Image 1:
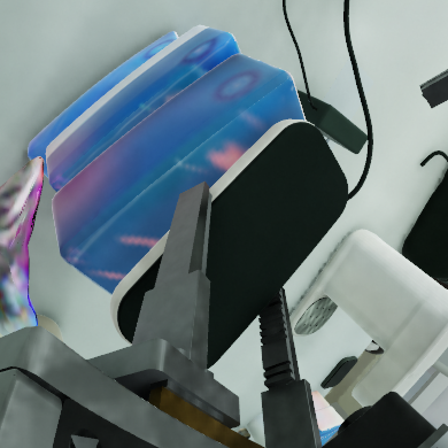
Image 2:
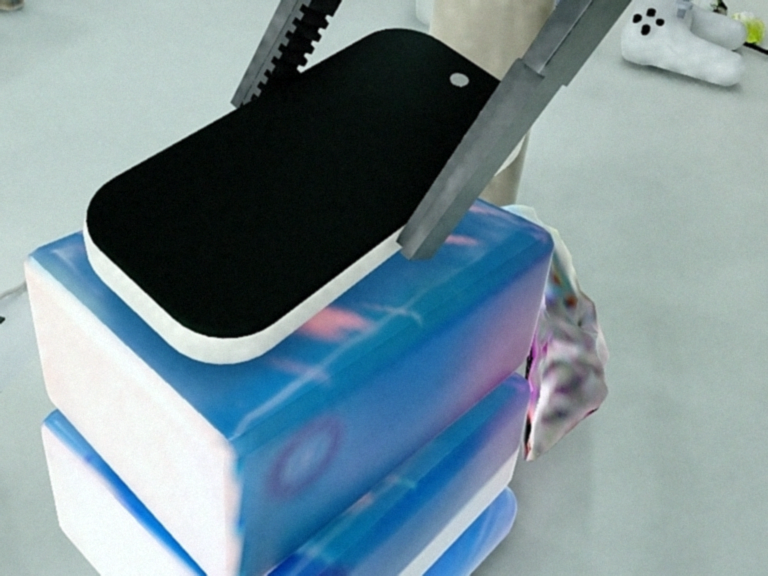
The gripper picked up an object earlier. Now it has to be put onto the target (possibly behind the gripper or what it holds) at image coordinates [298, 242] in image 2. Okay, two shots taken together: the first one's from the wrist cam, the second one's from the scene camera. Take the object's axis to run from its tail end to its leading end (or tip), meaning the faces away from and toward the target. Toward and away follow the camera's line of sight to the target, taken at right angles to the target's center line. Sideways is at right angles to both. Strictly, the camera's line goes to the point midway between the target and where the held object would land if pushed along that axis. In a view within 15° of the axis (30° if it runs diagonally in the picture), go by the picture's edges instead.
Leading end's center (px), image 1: [234, 243]
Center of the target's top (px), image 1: [224, 226]
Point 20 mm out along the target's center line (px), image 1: [243, 248]
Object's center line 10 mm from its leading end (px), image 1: [245, 249]
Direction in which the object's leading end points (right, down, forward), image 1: [-0.59, -0.16, 0.79]
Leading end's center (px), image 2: [324, 189]
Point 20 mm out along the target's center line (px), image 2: [301, 182]
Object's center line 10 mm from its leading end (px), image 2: [327, 163]
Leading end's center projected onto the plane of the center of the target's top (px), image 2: [320, 251]
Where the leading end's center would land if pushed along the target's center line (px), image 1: [215, 220]
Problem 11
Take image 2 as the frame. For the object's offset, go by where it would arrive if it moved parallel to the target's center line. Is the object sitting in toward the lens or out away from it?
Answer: in
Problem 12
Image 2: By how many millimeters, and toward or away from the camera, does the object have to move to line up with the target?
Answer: 4 mm away from the camera.
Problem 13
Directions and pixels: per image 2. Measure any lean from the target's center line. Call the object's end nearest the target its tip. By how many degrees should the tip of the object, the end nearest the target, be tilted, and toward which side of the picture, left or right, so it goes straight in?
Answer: 2° to the right
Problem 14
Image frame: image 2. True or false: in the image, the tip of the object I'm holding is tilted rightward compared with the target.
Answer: False
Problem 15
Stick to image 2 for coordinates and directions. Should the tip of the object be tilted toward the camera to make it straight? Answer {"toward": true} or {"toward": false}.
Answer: {"toward": true}
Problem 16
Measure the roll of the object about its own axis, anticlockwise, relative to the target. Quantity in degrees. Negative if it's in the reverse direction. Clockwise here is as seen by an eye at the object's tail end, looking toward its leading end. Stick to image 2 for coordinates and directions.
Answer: 0
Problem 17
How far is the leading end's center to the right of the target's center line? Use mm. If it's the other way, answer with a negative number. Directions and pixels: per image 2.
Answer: +7
